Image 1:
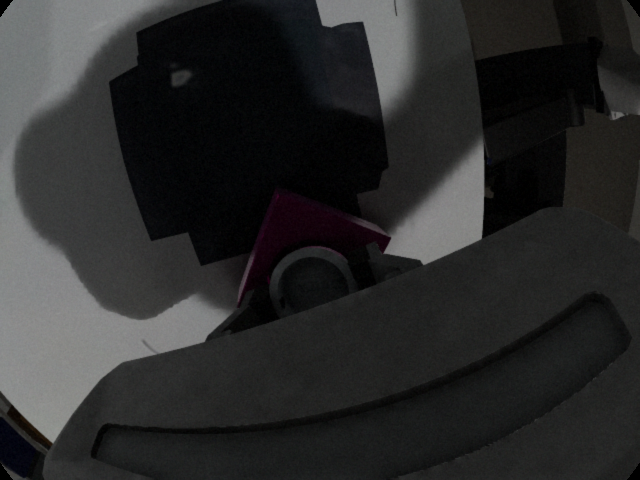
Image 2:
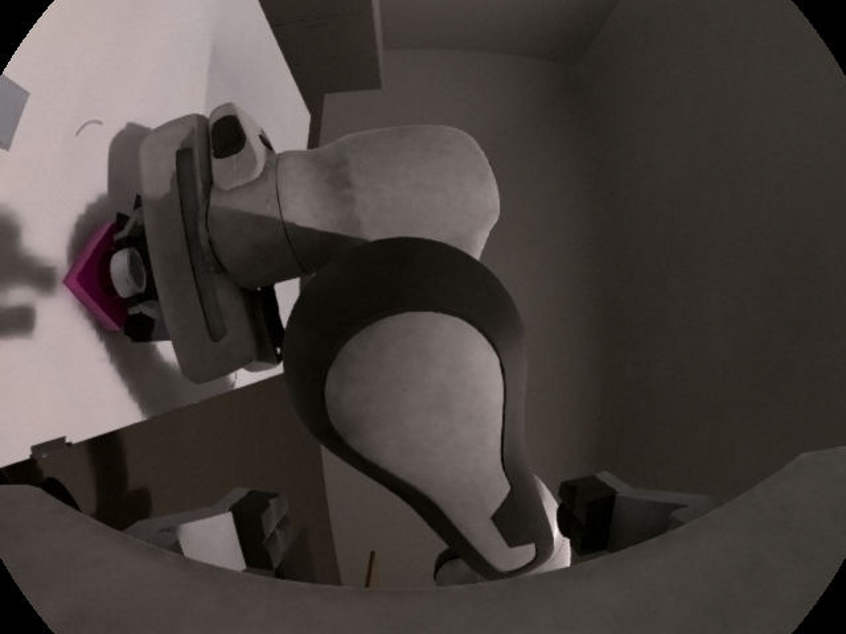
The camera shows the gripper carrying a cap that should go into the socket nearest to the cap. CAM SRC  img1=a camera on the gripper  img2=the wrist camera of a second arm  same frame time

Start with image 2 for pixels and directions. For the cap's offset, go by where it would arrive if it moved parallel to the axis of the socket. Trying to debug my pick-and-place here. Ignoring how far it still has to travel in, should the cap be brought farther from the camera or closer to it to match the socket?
Farther
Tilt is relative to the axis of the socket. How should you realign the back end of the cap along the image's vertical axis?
Tilt it down
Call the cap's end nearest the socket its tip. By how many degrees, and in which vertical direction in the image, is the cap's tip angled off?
9.2° down
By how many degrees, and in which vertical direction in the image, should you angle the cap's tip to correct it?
9.2° up
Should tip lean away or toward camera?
away
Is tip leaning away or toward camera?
toward
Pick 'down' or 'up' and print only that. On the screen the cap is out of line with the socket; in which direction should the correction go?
up
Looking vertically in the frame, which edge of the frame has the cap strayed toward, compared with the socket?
The bottom edge
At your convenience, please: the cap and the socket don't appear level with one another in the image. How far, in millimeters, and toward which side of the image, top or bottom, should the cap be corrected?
Toward the top, 3.9 mm
